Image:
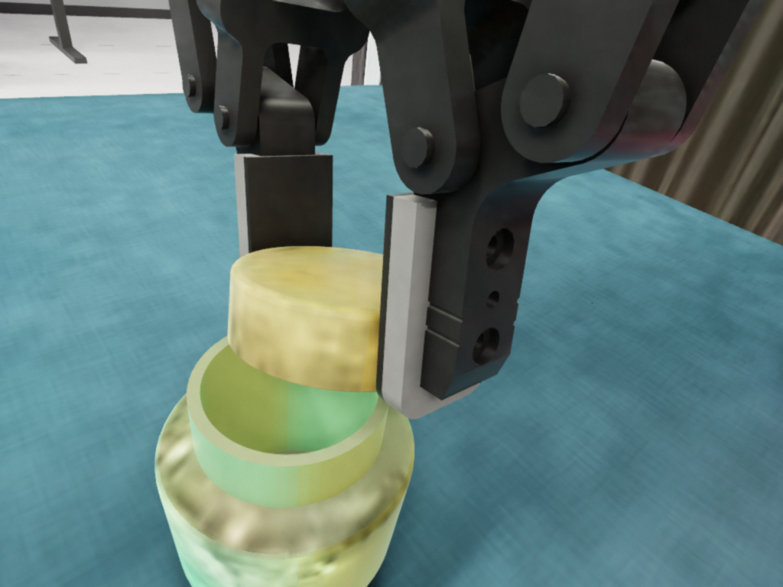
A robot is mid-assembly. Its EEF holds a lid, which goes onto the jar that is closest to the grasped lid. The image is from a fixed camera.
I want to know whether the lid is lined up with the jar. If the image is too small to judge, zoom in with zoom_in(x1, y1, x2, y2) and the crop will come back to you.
zoom_in(0, 80, 480, 560)
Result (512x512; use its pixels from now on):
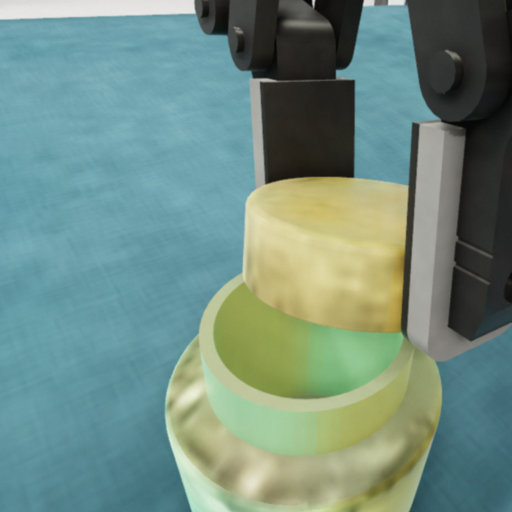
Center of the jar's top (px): [312, 321]
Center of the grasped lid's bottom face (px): [363, 275]
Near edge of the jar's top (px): [301, 412]
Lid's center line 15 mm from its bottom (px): [372, 205]
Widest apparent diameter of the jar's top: 217 px
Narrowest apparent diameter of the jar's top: 155 px
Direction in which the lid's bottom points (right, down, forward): [-0.14, 0.95, 0.29]
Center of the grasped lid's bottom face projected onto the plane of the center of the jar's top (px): [361, 301]
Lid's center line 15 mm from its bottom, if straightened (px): [369, 214]
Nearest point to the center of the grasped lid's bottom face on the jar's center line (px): [312, 294]

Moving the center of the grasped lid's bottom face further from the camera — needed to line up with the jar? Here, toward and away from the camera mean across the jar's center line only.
No

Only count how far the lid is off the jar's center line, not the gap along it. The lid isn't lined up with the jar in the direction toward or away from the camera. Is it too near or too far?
Too far

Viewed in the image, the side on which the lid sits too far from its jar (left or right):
Right

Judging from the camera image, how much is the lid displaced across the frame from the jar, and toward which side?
10 mm toward the right

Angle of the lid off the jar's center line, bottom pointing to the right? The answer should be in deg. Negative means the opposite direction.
-2.2

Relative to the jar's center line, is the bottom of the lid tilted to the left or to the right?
Left

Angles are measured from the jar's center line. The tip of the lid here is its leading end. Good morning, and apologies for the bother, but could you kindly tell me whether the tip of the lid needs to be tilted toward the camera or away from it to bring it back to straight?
Away

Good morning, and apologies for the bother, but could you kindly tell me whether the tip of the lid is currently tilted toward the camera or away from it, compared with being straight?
Toward
